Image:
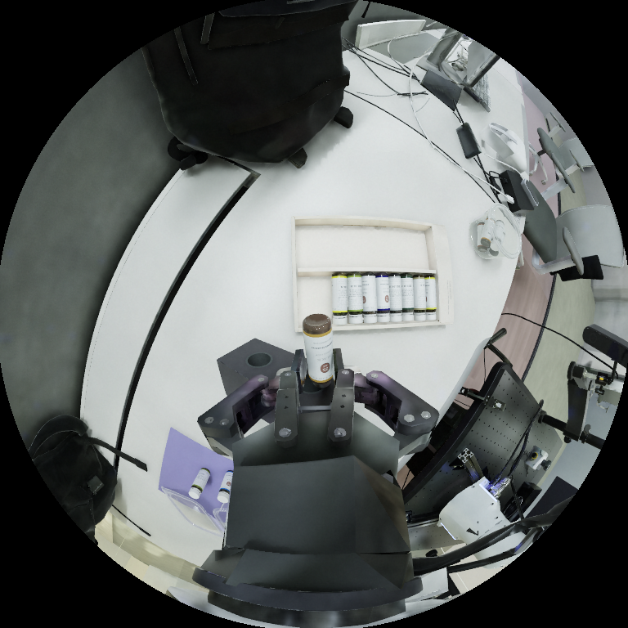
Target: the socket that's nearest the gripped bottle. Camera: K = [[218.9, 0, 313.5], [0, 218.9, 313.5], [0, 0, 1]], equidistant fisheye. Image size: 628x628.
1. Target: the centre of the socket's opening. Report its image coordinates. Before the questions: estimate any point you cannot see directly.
(310, 382)

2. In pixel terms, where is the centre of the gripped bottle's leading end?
(321, 380)

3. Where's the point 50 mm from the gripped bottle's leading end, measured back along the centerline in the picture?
(318, 341)

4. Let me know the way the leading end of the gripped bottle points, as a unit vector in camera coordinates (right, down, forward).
[0.08, 0.85, 0.51]

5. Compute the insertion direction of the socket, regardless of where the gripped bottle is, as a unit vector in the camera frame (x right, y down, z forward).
[-0.01, 0.92, 0.39]

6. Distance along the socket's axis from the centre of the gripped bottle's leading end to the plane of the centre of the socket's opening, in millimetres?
2.2 mm

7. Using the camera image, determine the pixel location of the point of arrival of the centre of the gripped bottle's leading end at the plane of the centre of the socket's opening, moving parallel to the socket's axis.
(321, 382)

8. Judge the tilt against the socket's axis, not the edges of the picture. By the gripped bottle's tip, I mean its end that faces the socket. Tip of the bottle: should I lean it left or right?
Left.

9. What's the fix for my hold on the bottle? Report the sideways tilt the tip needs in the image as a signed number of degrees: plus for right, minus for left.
-5°

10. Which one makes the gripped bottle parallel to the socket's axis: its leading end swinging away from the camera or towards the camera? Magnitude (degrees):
towards, 8°

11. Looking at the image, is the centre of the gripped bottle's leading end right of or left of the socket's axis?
right

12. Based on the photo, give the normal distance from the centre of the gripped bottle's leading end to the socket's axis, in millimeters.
10.8 mm
